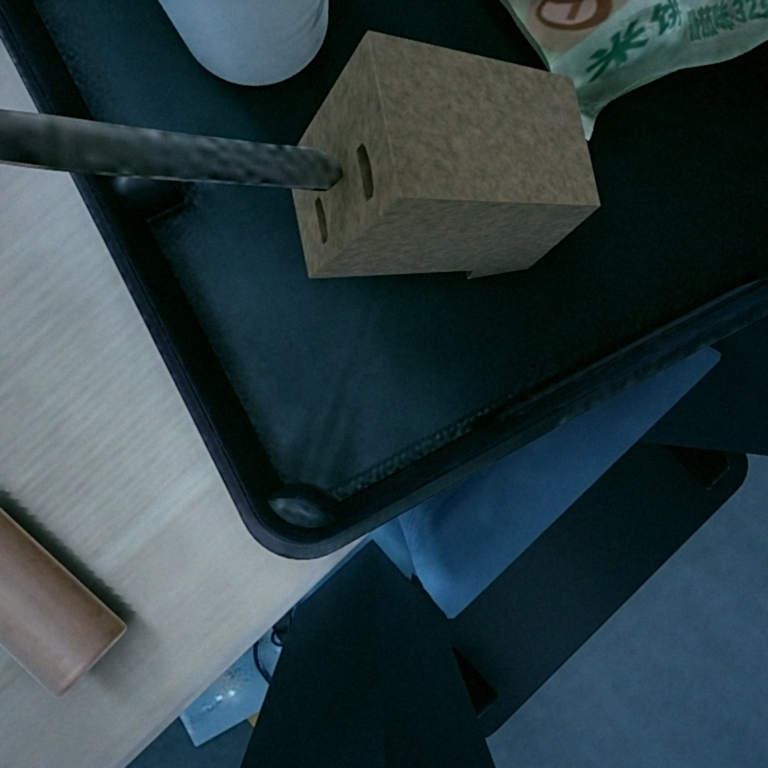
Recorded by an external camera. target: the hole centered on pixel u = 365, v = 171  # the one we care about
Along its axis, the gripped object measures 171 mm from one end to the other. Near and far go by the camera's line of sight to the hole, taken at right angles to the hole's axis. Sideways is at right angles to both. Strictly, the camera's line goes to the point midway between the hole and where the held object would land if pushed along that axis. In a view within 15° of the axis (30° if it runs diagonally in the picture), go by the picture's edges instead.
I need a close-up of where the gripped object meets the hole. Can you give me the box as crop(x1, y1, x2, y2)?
crop(170, 50, 410, 290)
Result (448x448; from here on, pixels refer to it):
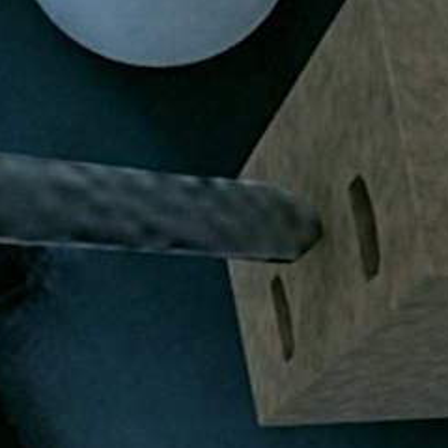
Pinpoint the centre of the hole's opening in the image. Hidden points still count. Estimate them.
(365, 226)
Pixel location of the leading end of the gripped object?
(318, 225)
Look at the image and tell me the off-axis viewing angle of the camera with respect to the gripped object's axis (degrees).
60 deg
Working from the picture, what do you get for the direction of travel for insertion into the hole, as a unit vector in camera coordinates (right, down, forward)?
[0.85, -0.15, 0.50]
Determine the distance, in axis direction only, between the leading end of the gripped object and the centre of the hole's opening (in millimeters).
1.1 mm
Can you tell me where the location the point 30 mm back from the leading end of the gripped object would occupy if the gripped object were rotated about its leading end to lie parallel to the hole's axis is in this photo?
(69, 208)
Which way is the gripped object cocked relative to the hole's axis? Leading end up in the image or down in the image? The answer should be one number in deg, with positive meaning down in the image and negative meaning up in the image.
2
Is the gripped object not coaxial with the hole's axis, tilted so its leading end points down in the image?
Yes
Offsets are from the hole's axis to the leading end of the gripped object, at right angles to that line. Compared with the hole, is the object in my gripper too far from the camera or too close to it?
It's too far from the camera.
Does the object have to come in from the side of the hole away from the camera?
Yes
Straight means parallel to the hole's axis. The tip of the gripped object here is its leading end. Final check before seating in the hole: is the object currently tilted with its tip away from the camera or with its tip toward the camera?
It is tilted with its tip 4° away from the camera.
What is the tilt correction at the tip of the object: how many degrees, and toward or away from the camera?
4° toward the camera
